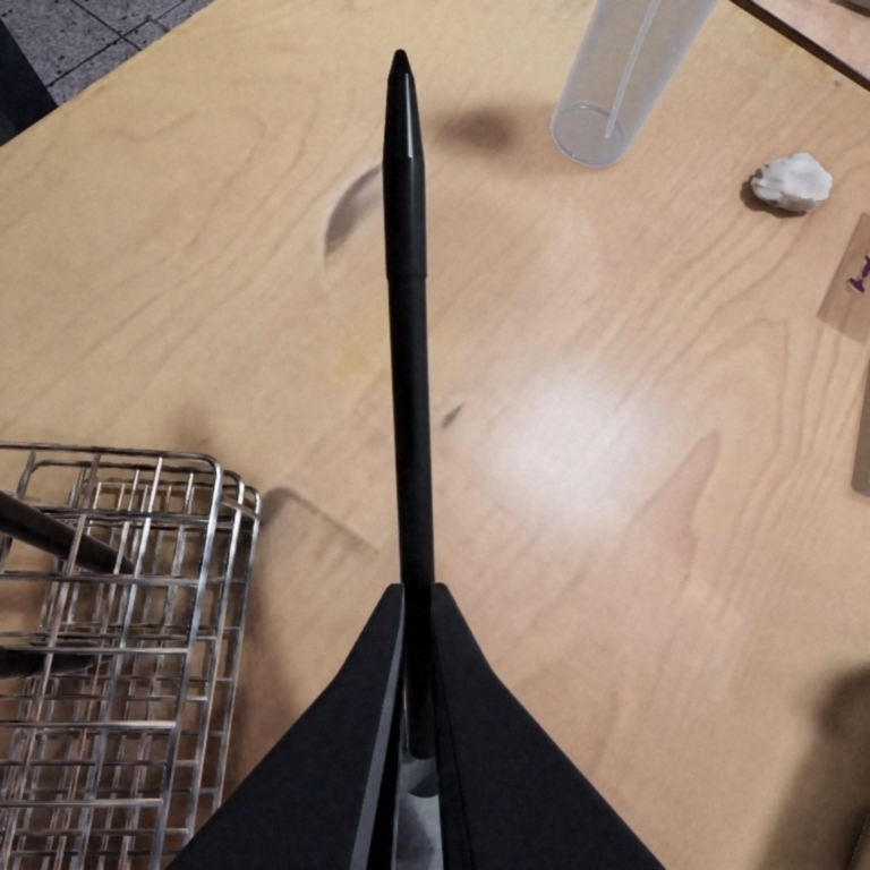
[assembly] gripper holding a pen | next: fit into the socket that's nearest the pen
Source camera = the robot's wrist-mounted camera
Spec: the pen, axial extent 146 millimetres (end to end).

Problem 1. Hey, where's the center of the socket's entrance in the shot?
(421, 772)

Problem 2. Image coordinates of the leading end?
(423, 748)

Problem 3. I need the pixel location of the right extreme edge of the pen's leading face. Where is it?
(440, 750)

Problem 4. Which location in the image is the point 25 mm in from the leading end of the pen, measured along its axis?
(420, 650)

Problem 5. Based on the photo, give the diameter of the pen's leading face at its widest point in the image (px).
33

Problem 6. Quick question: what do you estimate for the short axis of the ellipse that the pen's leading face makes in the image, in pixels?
26

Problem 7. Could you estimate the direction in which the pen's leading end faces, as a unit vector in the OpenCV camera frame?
[0.02, 0.99, 0.16]

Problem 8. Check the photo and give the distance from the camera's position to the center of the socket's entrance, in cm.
13.6 cm

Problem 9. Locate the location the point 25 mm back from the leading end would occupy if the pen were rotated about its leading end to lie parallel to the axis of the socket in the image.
(444, 658)

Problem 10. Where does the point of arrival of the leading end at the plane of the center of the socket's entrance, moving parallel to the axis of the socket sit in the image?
(422, 755)

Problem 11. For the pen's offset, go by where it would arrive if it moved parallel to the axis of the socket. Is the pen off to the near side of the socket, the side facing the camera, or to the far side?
far

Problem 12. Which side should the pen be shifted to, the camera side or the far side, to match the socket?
The camera side, 4.4 mm.

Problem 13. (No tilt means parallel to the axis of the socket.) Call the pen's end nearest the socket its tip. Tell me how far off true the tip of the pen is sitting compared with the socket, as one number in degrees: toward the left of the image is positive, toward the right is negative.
-13°

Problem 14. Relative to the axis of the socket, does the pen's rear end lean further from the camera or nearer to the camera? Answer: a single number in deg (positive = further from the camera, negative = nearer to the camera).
3

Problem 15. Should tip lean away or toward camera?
away
